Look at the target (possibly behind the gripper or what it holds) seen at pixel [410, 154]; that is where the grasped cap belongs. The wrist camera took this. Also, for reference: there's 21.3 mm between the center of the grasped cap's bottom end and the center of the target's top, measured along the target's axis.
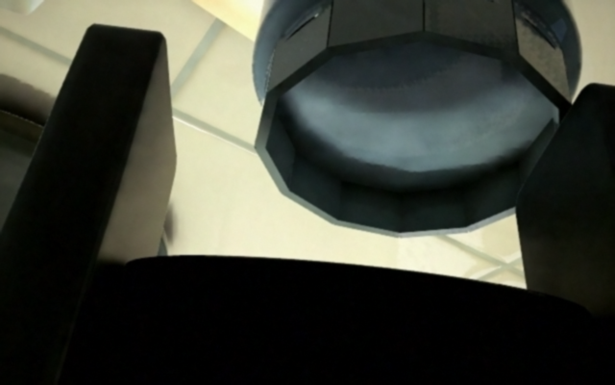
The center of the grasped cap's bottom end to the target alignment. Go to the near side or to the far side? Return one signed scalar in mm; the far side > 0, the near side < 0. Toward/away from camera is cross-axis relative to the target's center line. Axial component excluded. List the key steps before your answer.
Leading end at (349, 294), target at (410, 154)
Gap along the axis ≈ 21.3 mm
Pushed straight on, it lands at (361, 132)
Its miss has a component of 20.1 px to the near side
Scale that way ≈ 5.4 px/mm
Offset = 20.1 / 5.4 = 3.7 mm
Answer: 3.7
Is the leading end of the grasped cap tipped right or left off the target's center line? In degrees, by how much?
Right, 2°
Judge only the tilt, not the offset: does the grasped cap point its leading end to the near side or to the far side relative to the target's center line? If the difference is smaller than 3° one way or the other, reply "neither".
Near side
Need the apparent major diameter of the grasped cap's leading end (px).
470 px
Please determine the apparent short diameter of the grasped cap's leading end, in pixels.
48 px
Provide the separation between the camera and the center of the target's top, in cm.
8.1 cm
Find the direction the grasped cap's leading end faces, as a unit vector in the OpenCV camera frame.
[0.11, -0.96, 0.24]
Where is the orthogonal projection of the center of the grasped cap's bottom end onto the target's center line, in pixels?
(407, 314)
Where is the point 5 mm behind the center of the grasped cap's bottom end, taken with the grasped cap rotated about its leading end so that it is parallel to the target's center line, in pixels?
(346, 341)
